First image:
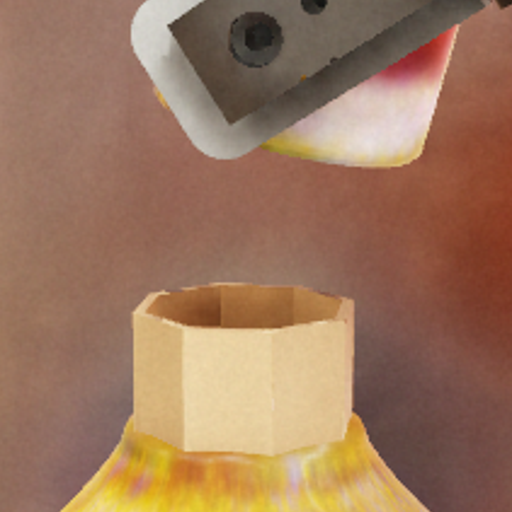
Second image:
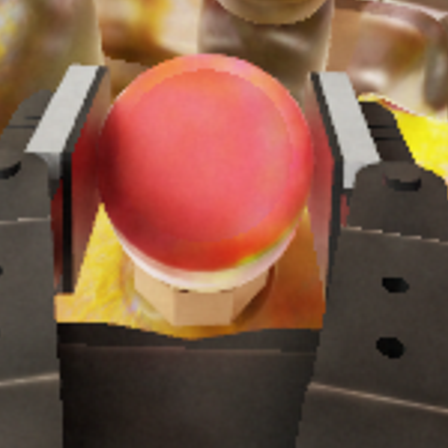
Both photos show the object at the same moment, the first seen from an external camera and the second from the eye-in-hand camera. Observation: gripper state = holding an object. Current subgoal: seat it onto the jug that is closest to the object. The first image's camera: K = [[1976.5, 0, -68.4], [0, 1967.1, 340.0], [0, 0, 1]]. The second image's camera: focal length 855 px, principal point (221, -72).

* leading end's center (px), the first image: (284, 127)
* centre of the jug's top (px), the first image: (243, 305)
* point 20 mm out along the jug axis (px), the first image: (244, 160)
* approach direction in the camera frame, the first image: [0.04, 0.97, 0.25]
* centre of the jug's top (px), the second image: (202, 223)
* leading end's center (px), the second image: (205, 186)
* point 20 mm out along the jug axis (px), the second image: (204, 173)
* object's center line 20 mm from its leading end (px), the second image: (206, 155)
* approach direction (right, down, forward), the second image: [-0.04, 0.72, 0.70]
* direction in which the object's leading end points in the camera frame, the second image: [-0.02, 0.51, 0.86]
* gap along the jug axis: 24.5 mm
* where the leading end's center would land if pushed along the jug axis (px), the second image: (202, 248)
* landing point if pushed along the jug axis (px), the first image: (283, 307)
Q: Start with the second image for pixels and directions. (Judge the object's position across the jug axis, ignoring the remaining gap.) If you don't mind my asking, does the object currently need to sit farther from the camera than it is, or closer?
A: farther
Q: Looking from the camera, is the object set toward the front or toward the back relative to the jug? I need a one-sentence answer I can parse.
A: It is set toward the front.
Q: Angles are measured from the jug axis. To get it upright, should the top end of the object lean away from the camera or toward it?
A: away
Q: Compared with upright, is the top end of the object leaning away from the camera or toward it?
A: toward
